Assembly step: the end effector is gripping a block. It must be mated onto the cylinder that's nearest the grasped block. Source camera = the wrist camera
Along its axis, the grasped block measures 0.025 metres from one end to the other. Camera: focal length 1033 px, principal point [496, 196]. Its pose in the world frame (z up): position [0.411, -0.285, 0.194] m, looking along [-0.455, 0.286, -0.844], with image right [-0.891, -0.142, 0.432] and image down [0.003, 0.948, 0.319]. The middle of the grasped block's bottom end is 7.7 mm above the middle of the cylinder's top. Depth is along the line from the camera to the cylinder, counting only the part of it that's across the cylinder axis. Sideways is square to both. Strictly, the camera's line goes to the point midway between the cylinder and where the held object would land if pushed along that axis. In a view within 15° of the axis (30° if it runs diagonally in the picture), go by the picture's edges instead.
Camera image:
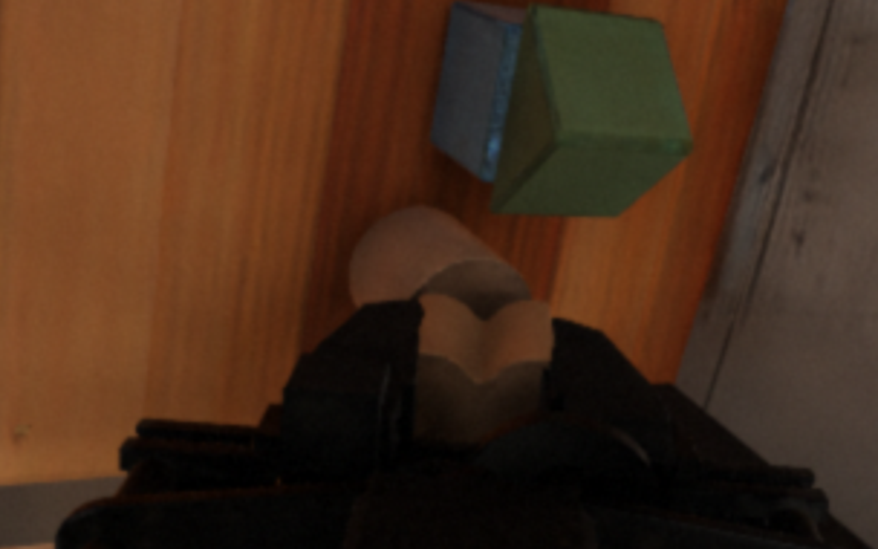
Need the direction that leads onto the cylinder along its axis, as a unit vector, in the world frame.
[0.00, 0.00, -1.00]
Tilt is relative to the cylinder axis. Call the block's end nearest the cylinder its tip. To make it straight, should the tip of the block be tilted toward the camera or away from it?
The tip should be tilted 19° toward the camera.
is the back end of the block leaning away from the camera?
no
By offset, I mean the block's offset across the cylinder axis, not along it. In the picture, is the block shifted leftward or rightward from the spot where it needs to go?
It's shifted leftward.
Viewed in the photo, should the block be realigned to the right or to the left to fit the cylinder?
Right
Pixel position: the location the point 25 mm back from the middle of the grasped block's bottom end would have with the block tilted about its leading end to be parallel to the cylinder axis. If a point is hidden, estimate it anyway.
[543, 424]
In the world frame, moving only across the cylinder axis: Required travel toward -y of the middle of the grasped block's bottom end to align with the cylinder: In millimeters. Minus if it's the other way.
3
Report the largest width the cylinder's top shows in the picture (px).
150 px
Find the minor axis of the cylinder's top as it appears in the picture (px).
120 px
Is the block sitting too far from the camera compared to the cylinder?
Yes
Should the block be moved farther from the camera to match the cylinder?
No
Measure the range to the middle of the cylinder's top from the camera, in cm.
20.2 cm
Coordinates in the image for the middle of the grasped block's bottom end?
[480, 356]
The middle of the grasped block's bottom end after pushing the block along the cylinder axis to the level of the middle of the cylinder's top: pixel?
[464, 339]
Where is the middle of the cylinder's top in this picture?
[467, 326]
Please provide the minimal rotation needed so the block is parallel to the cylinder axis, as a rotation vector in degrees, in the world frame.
[0, -26, 0]
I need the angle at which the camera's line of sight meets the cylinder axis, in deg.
36 deg
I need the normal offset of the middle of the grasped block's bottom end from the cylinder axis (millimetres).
3 mm
